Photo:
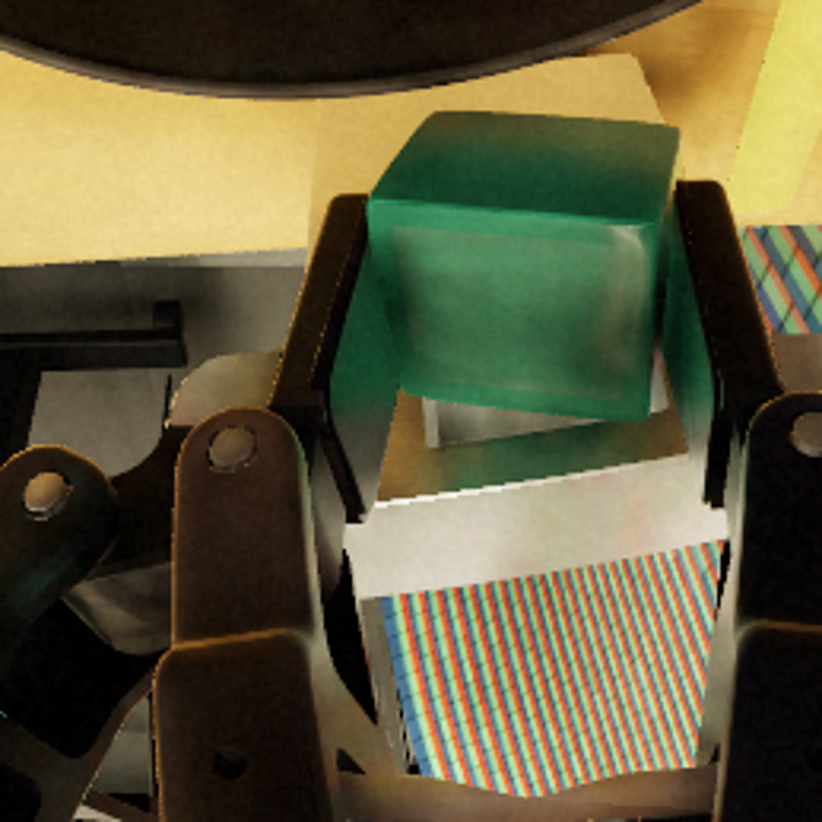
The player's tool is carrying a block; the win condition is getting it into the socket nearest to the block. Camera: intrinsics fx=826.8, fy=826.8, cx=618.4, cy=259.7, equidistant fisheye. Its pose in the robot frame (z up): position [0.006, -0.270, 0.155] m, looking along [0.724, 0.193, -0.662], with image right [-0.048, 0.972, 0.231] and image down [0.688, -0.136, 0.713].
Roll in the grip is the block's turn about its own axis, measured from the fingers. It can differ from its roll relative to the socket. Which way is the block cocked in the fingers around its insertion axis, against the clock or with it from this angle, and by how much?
With the clock, 10°
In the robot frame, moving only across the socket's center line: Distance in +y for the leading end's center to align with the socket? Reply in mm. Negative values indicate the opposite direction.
0
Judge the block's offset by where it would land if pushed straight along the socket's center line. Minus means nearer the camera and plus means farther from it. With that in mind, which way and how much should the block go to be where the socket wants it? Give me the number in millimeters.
+3 mm
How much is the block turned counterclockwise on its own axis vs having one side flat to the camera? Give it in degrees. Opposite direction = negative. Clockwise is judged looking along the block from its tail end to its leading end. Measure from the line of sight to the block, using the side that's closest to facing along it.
-11
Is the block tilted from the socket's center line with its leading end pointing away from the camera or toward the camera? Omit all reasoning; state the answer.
Toward
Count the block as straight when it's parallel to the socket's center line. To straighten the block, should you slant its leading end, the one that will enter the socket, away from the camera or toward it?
away
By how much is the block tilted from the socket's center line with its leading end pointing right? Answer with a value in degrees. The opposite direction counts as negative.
-1
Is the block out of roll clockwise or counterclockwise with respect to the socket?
Clockwise
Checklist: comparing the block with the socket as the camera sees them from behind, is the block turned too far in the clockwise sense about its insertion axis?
Yes
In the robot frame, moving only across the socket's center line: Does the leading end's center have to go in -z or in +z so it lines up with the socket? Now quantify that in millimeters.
-z, 3 mm
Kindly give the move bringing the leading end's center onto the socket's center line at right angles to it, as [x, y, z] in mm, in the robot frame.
[0.0, 0.4, -3.3]
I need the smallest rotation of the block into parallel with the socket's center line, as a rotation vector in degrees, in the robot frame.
[0, 10, 2]
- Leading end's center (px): [541, 360]
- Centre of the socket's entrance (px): [541, 359]
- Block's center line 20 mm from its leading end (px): [538, 247]
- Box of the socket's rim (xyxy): [414, 282, 680, 448]
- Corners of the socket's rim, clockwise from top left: [414, 313], [639, 282], [680, 408], [427, 448]
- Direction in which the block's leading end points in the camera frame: [-0.04, 0.80, 0.60]
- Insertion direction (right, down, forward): [-0.04, 0.69, 0.73]
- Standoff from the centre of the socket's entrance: 4 mm
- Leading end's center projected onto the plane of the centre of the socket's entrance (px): [542, 377]
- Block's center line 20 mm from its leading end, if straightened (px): [537, 265]
